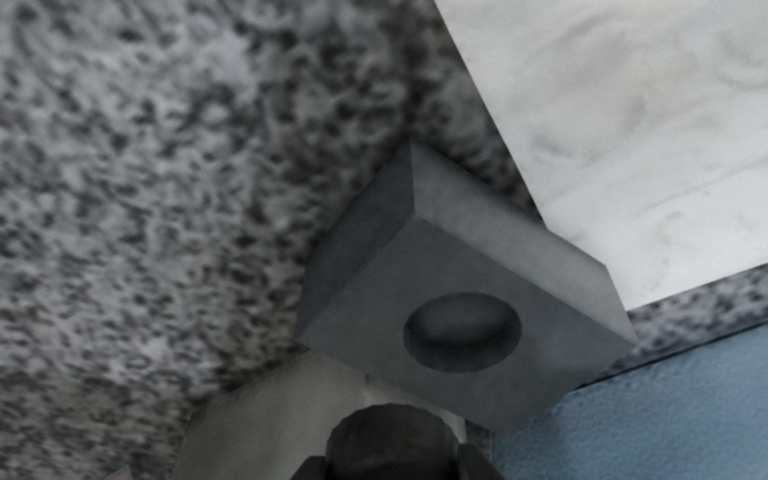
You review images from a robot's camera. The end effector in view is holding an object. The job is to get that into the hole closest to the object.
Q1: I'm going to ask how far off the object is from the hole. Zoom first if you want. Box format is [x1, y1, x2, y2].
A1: [200, 100, 580, 480]
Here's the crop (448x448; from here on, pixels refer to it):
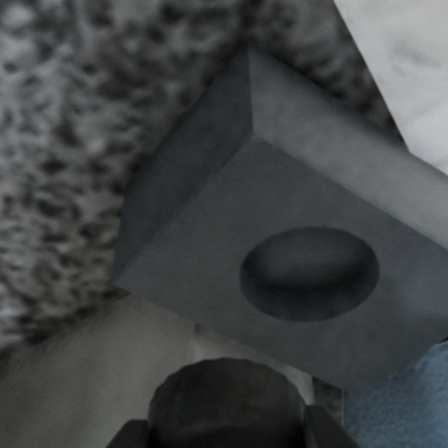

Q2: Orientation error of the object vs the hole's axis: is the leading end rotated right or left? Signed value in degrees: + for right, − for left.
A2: 0

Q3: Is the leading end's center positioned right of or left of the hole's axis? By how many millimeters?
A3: Left, 16.2 mm

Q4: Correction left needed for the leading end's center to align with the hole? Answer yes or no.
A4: No

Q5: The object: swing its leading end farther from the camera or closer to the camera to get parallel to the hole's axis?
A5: Closer

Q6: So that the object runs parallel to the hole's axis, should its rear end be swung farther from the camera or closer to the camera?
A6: Farther

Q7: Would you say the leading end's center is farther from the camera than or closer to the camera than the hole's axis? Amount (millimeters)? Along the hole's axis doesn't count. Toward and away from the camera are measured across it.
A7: Closer, 1.7 mm

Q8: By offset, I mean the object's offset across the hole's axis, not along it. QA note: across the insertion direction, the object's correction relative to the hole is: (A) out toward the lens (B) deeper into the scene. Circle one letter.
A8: B
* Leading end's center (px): (227, 412)
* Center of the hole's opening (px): (309, 277)
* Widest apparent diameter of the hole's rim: 142 px
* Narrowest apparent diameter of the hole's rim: 95 px
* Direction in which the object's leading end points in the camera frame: [0.01, -0.48, 0.88]
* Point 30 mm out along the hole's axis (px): (327, 415)
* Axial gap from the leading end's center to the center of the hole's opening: 29.7 mm
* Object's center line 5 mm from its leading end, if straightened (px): (227, 441)
